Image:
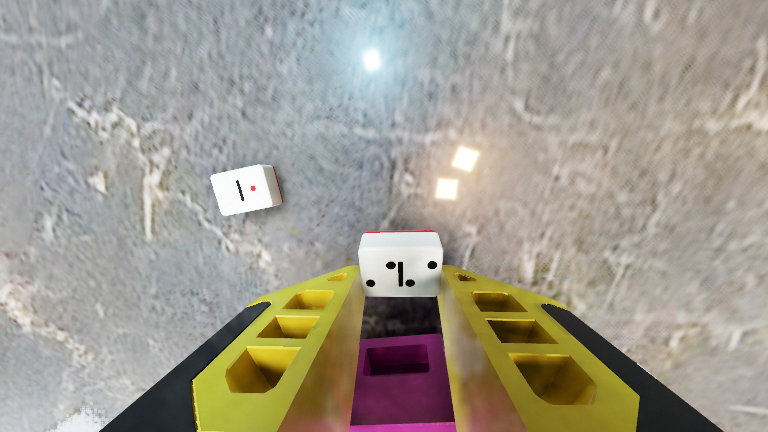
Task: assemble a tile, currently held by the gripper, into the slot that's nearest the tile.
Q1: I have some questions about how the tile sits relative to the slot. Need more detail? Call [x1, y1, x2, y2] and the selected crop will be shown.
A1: [290, 190, 510, 410]
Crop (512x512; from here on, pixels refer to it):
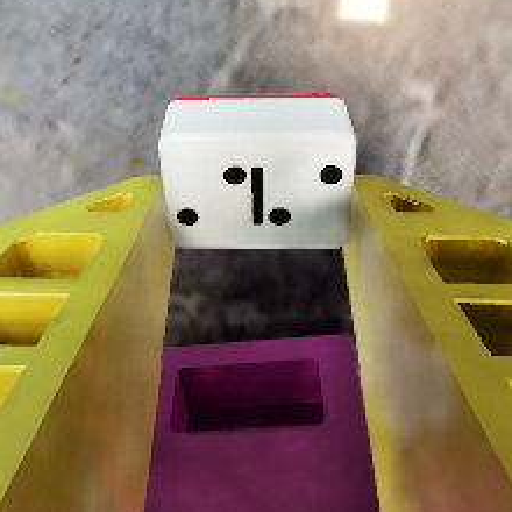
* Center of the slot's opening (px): (246, 394)
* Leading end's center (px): (258, 223)
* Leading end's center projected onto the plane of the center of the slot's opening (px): (286, 392)
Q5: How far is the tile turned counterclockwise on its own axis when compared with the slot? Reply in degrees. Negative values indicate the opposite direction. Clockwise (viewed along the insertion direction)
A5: 0
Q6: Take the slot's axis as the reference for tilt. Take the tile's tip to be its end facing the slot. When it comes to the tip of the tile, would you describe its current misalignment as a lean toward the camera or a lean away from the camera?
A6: Away
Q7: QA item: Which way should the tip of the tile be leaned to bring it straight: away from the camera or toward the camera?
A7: The tip should be leaned 4° toward the camera.
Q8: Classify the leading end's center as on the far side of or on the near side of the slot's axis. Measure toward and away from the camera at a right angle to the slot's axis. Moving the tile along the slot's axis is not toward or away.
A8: Near side
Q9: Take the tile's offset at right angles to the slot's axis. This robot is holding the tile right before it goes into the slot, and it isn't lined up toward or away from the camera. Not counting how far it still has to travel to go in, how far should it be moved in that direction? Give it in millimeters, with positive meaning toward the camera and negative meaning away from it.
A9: -1.3 mm
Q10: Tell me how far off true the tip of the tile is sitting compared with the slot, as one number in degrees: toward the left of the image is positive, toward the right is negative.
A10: 6°
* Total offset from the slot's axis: 8.0 mm
